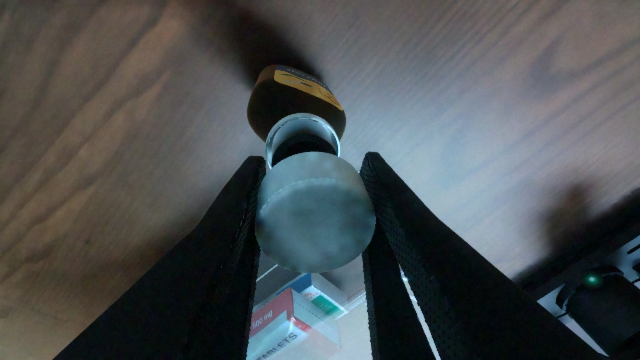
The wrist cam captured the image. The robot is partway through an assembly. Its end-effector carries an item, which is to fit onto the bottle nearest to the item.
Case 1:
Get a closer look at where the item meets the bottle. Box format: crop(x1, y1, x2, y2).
crop(230, 100, 410, 280)
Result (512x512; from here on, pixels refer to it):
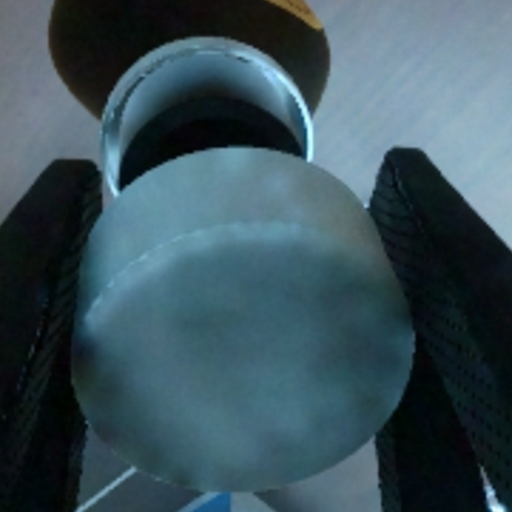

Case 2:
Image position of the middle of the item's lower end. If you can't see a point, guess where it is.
[234, 286]

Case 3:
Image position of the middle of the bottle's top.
[214, 189]

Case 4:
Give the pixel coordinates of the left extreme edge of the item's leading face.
[82, 310]

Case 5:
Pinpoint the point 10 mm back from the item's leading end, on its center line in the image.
[242, 347]

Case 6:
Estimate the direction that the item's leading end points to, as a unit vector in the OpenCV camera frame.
[-0.10, -0.49, 0.87]

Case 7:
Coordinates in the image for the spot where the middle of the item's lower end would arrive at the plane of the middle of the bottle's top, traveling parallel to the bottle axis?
[215, 172]

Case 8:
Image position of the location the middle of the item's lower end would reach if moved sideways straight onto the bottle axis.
[232, 306]

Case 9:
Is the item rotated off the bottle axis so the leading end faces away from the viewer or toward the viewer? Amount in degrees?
0 degrees

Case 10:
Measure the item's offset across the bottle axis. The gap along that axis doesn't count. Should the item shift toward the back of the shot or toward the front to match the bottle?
Toward the back

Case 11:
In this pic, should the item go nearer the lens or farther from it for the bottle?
Farther

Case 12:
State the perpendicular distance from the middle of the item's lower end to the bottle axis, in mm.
2.4 mm
